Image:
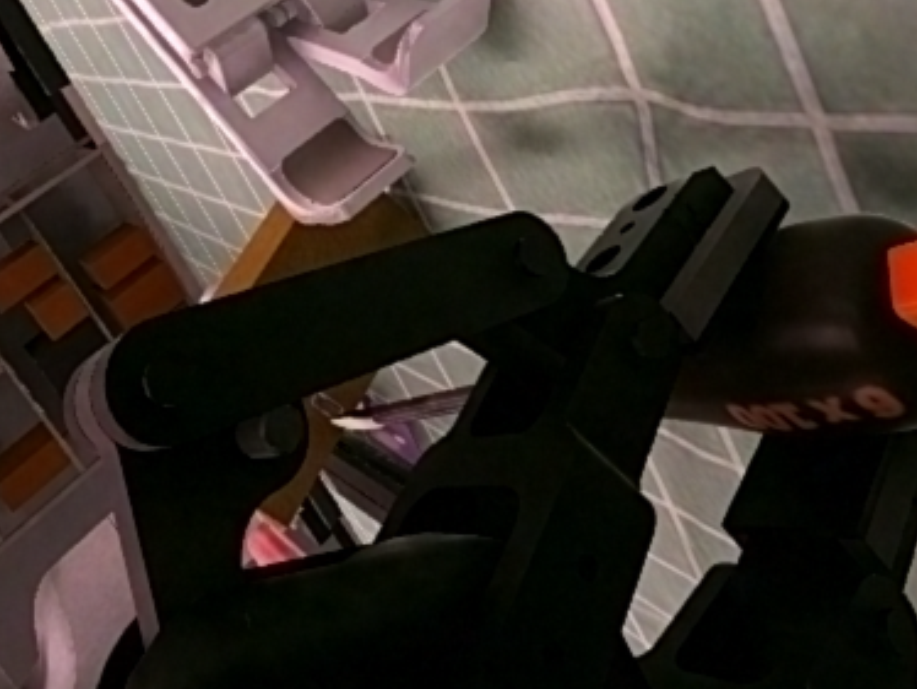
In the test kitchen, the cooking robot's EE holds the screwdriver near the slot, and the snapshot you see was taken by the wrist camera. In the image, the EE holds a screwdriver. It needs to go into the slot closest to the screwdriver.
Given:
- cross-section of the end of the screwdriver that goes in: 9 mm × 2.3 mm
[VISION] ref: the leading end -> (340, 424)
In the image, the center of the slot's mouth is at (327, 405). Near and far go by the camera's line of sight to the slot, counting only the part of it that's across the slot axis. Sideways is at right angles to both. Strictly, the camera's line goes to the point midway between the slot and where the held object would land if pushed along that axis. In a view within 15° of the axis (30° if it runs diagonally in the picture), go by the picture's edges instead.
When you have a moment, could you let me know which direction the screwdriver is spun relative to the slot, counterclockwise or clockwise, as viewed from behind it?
Counterclockwise

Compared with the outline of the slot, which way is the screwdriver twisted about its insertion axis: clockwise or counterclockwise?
It's twisted counterclockwise.

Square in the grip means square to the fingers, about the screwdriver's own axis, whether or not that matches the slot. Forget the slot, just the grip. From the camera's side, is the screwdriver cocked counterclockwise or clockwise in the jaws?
counterclockwise

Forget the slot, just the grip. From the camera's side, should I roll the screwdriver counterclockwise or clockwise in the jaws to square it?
clockwise

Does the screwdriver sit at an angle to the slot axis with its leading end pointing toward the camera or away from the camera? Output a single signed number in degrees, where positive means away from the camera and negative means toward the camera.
+15

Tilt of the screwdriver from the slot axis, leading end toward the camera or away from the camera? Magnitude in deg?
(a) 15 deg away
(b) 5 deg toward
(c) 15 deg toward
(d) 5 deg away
a

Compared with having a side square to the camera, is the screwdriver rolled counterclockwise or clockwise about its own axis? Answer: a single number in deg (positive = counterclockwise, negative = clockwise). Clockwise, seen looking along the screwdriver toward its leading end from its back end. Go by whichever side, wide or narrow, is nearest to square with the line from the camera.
-28

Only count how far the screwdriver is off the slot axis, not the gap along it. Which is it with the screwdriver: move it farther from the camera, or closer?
Move it closer to the camera, 2 mm.

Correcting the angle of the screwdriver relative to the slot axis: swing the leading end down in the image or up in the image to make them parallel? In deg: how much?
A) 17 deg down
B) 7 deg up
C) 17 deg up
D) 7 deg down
C

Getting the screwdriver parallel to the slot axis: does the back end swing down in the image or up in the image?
down

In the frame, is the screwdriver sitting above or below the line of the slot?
Below

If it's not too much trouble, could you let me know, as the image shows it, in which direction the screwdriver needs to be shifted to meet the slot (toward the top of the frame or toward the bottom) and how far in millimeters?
Toward the top of the frame, 3 mm

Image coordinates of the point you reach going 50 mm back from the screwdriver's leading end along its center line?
(425, 406)

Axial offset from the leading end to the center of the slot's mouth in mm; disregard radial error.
8 mm

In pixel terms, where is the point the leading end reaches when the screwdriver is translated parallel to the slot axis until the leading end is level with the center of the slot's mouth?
(327, 416)
